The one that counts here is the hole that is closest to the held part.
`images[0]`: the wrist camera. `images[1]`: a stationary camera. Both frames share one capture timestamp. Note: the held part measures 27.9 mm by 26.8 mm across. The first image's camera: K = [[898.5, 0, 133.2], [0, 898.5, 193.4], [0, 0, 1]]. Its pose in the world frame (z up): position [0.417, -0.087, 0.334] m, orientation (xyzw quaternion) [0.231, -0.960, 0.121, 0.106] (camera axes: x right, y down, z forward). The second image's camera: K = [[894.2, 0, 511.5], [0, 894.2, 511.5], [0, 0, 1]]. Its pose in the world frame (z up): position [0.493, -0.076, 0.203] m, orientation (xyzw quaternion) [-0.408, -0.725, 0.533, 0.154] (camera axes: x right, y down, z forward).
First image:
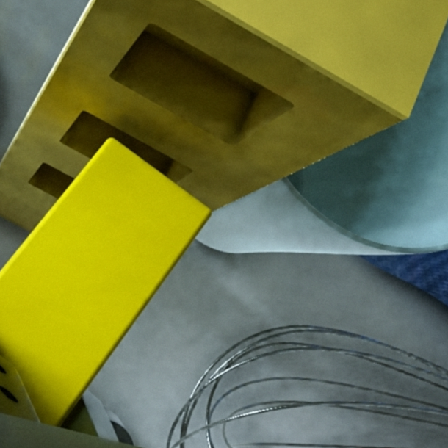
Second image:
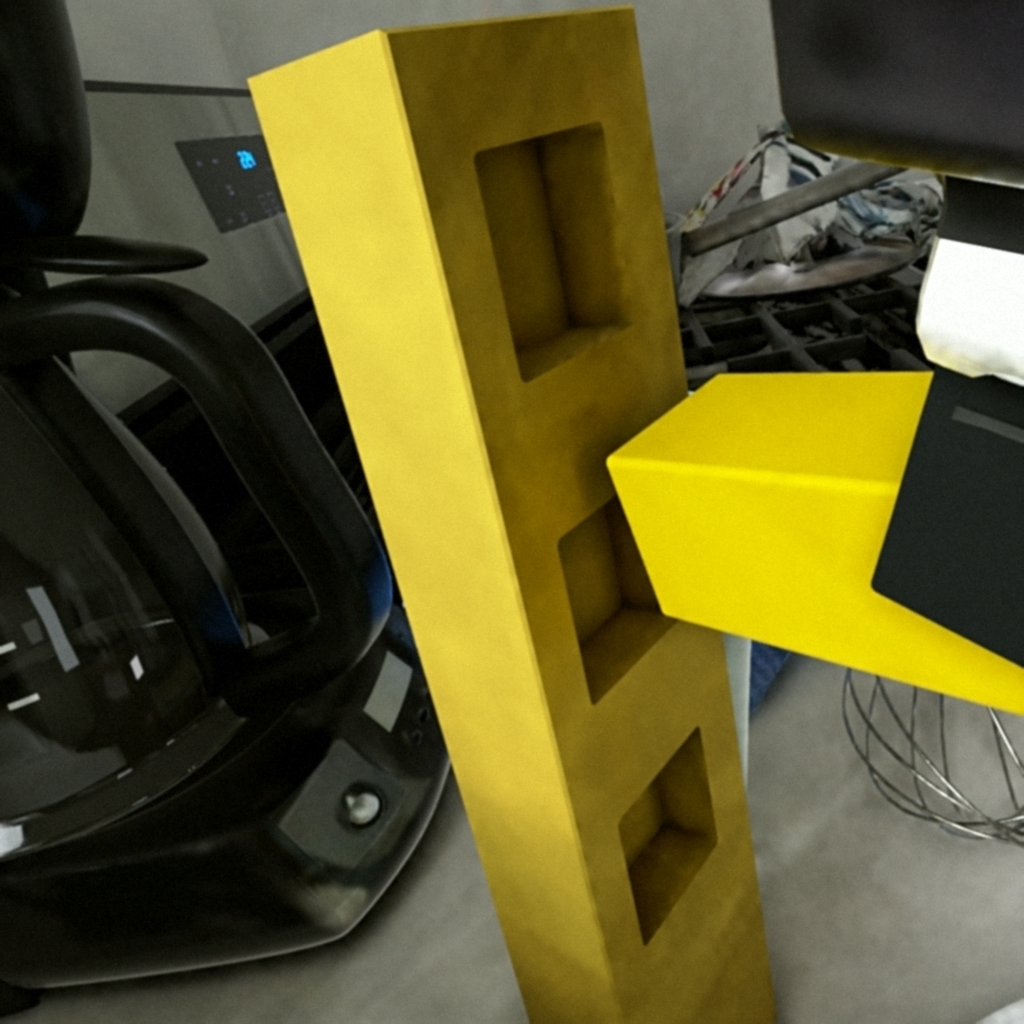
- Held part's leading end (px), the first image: [149, 194]
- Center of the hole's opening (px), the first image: [122, 155]
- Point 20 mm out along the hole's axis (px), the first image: [86, 229]
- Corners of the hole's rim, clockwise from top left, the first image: [83, 109], [194, 170], [157, 194], [58, 141]
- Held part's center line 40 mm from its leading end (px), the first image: [39, 338]
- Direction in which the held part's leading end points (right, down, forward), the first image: [0.57, -0.73, 0.38]
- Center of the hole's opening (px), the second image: [625, 582]
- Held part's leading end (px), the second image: [689, 493]
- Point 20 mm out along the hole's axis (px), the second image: [740, 603]
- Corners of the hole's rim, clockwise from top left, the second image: [555, 540], [657, 463], [681, 616], [592, 708]
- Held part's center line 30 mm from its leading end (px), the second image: [868, 517]
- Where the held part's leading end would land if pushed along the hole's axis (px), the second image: [637, 488]
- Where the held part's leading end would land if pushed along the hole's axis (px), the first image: [166, 157]

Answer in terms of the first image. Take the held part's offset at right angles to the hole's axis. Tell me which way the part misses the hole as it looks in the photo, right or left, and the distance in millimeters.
Right, 9.3 millimeters

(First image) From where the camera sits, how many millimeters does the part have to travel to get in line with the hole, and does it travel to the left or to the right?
9.3 mm, to the left

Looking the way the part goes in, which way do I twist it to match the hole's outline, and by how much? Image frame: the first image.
Clockwise, 8°

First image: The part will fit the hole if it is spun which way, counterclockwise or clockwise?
clockwise

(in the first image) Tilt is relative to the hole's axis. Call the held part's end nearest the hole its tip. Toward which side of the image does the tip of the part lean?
Right

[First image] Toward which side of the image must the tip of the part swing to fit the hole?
Left

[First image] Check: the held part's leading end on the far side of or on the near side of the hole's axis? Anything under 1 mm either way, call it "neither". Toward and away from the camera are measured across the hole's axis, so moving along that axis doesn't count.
Near side

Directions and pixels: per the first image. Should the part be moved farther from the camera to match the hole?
Yes

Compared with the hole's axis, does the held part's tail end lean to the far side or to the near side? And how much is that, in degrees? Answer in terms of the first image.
Near side, 6°

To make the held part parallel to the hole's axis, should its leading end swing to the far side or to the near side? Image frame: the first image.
Near side

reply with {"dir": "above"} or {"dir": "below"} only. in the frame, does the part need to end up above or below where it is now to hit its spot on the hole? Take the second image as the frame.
{"dir": "below"}

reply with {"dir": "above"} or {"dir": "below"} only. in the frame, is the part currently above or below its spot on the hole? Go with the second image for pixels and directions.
{"dir": "above"}
